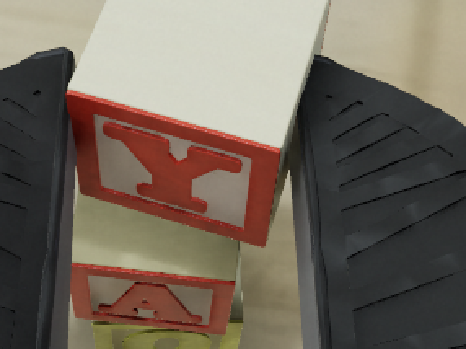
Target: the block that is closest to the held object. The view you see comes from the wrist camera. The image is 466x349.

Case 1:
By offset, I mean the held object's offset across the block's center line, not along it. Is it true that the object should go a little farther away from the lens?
Yes

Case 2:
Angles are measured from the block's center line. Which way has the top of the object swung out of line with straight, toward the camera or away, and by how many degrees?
Away from the camera, 4°

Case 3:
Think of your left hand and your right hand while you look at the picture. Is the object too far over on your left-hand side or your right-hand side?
It's too far over on the right-hand side.

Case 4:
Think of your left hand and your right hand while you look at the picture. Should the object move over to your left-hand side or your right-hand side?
It should move over to the left-hand side.

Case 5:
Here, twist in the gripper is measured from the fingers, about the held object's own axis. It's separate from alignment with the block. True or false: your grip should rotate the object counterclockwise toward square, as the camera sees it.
True

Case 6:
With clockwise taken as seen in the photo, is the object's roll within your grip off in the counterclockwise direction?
No

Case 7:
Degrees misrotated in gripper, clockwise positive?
+18°

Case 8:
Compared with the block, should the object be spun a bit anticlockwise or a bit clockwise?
anticlockwise

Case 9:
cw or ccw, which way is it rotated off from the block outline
cw
